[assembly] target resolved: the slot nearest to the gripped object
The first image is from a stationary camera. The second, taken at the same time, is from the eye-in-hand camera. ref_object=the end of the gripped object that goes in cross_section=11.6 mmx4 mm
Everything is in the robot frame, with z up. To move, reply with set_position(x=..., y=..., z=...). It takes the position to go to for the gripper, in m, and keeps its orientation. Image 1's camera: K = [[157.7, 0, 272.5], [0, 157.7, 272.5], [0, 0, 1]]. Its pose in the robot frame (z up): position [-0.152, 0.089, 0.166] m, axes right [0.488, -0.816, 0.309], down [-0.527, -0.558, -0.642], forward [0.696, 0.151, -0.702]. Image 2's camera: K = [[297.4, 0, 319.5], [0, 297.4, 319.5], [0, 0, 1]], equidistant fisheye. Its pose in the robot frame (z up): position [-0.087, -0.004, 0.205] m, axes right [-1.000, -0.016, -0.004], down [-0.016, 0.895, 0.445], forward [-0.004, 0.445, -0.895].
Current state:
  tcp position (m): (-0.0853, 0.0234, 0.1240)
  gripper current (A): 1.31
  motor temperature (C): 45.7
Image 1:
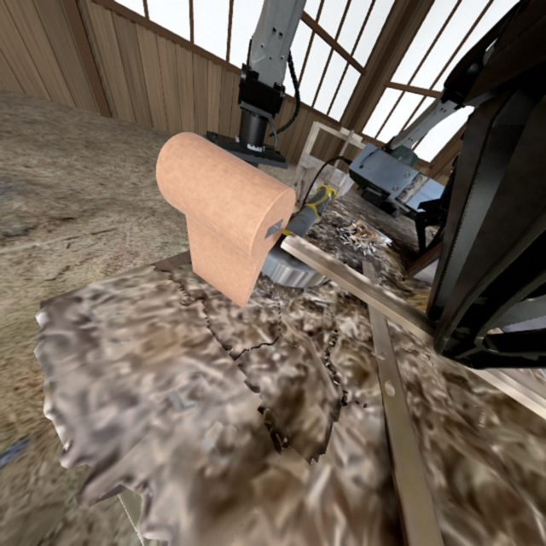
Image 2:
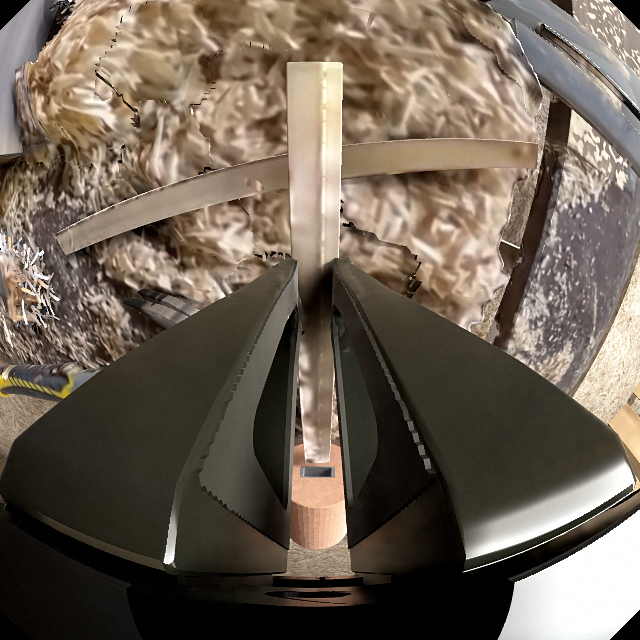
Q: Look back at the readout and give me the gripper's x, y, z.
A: (-0.0853, 0.0234, 0.1240)
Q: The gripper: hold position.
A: set_position(x=-0.0853, y=0.0234, z=0.1240)
